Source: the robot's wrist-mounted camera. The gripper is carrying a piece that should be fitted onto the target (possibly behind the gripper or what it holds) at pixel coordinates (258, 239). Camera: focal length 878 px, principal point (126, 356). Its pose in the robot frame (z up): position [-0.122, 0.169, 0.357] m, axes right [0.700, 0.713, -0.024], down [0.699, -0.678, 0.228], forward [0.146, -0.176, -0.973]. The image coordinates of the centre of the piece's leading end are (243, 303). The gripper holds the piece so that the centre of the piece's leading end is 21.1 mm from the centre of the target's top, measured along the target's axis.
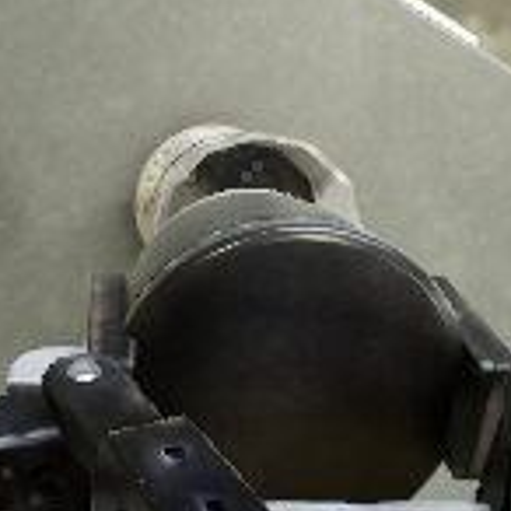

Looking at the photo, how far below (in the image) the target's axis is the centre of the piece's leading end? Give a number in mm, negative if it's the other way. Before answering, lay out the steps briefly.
Leading end at (243, 303), target at (258, 239)
Gap along the axis ≈ 21.1 mm
Pushed straight on, it lands at (234, 288)
Its miss has a component of 49.9 px down in the image
Scale that way ≈ 4.18 px/mm
Offset = 49.9 / 4.18 = 11.9 mm
Final answer: 11.9
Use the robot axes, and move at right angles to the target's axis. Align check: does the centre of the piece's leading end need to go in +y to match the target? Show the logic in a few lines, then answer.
Move right ≈ 5.5 mm, along [0.70, 0.71, 0.00]
Move down in the image ≈ -12.0 mm, along [0.71, -0.70, 0.00]
y: 5.5 × 0.71 + -12.0 × -0.7 = 12.3 mm
Final answer: yes
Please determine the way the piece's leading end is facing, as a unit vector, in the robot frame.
[-0.13, 0.09, -0.99]
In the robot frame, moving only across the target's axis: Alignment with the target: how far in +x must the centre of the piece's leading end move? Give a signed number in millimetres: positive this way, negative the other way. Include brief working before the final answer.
Move right ≈ 5.5 mm, along [0.70, 0.71, 0.00]
Move down in the image ≈ -12.0 mm, along [0.71, -0.70, 0.00]
x: 5.5 × 0.7 + -12.0 × 0.71 = -4.7 mm
Final answer: -4.7
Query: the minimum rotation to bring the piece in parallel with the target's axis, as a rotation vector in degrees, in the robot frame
[-5, -8, 0]
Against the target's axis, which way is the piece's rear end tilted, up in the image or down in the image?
down
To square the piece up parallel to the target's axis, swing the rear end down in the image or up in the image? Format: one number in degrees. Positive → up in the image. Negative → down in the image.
9
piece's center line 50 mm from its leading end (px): (284, 401)
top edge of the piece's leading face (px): (249, 187)
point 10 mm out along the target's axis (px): (264, 243)
